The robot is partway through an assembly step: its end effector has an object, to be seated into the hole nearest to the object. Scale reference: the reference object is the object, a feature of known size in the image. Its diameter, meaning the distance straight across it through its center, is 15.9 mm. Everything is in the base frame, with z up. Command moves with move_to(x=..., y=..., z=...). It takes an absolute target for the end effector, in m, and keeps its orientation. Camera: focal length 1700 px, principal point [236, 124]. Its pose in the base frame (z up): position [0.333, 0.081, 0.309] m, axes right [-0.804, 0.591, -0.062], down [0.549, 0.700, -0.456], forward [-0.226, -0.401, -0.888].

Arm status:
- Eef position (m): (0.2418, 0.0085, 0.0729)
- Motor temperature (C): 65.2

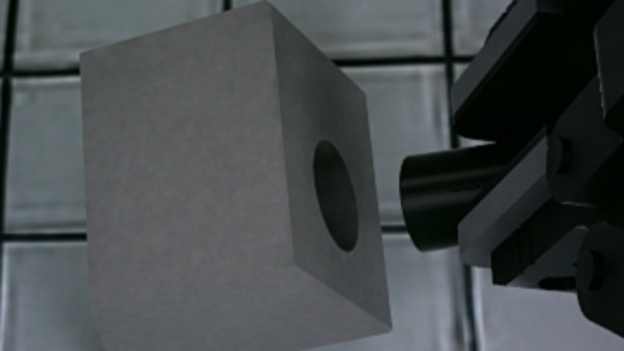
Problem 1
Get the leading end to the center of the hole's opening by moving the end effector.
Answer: move_to(x=0.2500, y=-0.0016, z=0.0699)
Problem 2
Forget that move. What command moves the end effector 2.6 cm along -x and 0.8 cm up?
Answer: move_to(x=0.2158, y=0.0085, z=0.0809)
